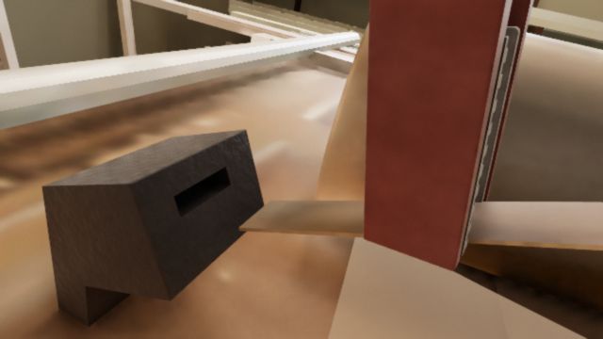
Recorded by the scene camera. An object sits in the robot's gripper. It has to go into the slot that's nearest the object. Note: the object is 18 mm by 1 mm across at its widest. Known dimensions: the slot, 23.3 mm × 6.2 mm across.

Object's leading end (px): (256, 214)
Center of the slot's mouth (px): (205, 190)
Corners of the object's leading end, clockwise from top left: (238, 227), (270, 200), (271, 203), (239, 230)
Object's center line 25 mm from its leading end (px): (335, 216)
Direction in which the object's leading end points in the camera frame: [-0.89, 0.03, 0.46]
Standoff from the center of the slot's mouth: 12.8 mm
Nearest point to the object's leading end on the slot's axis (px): (240, 189)
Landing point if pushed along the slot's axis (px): (221, 213)
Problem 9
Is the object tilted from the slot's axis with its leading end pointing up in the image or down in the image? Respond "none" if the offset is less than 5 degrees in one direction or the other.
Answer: none
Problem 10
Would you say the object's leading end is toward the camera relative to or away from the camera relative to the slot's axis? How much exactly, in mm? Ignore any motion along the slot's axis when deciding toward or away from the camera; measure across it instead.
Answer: 7.9 mm away
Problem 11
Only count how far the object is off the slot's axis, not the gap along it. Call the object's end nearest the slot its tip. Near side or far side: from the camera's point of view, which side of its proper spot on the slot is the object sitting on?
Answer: Far side
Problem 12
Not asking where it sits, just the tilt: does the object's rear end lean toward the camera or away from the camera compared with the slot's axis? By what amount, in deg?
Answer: 0.3 degrees toward
